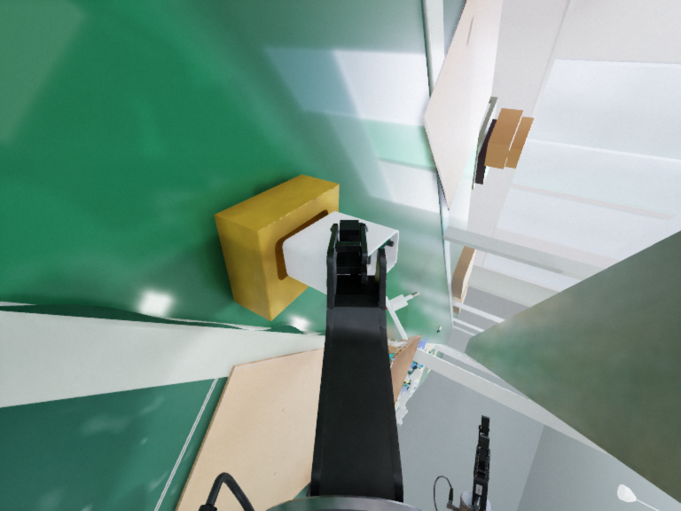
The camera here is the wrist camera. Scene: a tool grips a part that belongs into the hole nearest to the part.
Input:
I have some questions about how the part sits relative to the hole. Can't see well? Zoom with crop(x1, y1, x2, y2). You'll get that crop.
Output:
crop(240, 150, 410, 320)
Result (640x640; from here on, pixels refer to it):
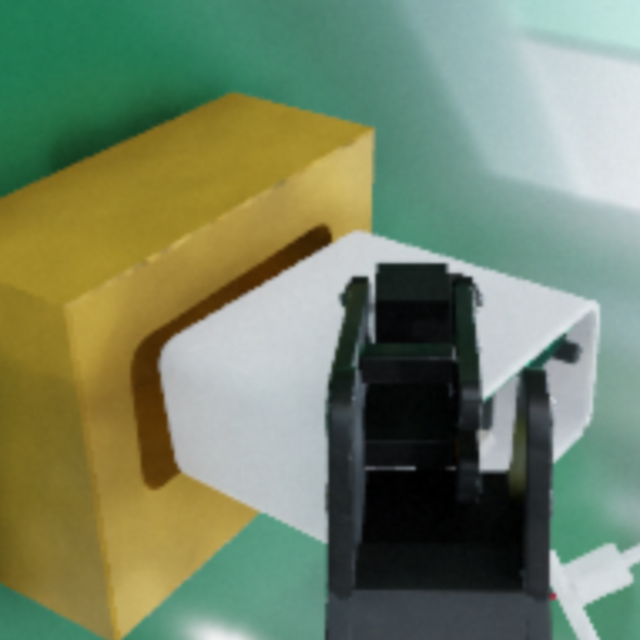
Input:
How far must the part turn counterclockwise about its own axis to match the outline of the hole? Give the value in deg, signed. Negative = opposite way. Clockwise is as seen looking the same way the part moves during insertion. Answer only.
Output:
-1
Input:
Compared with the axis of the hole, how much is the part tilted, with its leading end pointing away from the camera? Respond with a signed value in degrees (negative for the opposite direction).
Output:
7
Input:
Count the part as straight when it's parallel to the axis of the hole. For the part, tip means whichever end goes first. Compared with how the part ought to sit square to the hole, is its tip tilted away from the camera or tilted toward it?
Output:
Away from the camera
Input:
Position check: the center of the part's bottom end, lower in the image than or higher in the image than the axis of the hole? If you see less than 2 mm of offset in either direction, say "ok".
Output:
higher
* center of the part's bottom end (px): (273, 345)
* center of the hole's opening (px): (243, 350)
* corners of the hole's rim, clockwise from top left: (127, 348), (331, 216), (331, 351), (145, 500)
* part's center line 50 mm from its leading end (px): (485, 427)
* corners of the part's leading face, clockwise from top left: (151, 345), (362, 222), (368, 345), (175, 480)
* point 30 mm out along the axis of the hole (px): (372, 398)
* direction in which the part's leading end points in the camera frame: [-0.79, -0.31, 0.52]
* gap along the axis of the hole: 4.6 mm
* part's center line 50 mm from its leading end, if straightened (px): (499, 427)
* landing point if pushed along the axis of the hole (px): (254, 338)
